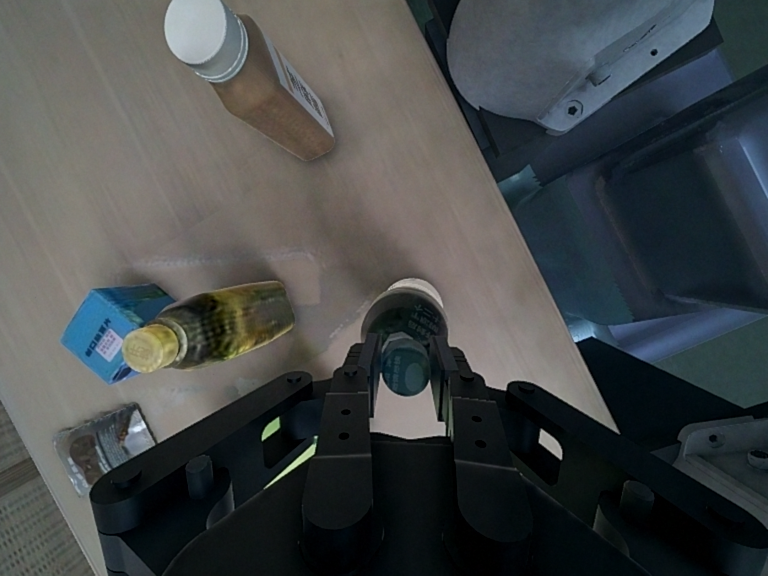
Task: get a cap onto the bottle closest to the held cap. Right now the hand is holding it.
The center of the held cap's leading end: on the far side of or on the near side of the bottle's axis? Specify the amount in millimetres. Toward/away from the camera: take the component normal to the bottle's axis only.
5.7 mm to the near side

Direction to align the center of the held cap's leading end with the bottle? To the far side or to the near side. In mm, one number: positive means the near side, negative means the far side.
-5.7
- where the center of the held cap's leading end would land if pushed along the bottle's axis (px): [408, 345]
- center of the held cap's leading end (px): [404, 361]

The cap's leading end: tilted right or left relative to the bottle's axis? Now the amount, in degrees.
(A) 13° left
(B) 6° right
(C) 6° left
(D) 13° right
C

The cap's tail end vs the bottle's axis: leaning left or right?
right
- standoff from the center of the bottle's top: 28.1 mm
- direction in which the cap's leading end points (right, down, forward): [0.04, -0.13, 0.99]
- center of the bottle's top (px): [398, 352]
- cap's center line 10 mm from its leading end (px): [405, 369]
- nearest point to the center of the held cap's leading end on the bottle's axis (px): [393, 369]
